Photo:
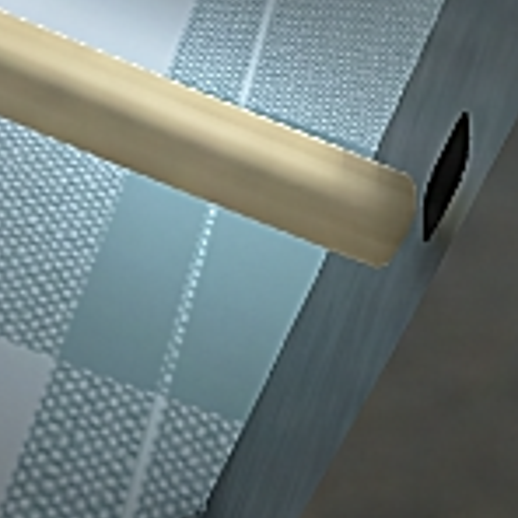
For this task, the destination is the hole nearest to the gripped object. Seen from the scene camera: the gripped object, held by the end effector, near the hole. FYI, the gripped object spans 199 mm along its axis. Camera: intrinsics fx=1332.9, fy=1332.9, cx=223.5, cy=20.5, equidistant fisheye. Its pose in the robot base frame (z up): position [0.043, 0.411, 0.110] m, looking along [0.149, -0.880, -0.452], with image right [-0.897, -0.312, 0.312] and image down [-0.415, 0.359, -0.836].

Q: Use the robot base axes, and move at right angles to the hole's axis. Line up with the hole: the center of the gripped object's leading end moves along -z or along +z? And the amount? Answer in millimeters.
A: 3.4 mm +z
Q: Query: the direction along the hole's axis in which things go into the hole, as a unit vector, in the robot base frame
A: [-0.98, -0.19, 0.00]
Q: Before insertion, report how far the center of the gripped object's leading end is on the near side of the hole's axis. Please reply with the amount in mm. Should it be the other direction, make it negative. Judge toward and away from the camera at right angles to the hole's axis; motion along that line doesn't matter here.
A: 0.1
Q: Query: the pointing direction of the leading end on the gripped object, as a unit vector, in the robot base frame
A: [-0.98, -0.21, -0.06]
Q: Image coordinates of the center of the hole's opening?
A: [445, 176]
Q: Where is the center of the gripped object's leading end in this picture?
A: [400, 224]
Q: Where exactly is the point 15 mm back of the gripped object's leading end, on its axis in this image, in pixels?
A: [193, 141]
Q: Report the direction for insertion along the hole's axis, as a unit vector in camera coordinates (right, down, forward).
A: [0.94, 0.34, 0.02]
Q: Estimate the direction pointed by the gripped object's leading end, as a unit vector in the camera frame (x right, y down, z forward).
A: [0.92, 0.38, 0.07]
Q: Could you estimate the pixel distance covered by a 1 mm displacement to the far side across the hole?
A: 3.2
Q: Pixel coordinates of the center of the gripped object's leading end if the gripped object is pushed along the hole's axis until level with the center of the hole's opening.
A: [426, 232]
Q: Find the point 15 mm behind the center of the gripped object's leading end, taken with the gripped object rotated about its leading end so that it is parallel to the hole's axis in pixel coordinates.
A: [189, 150]
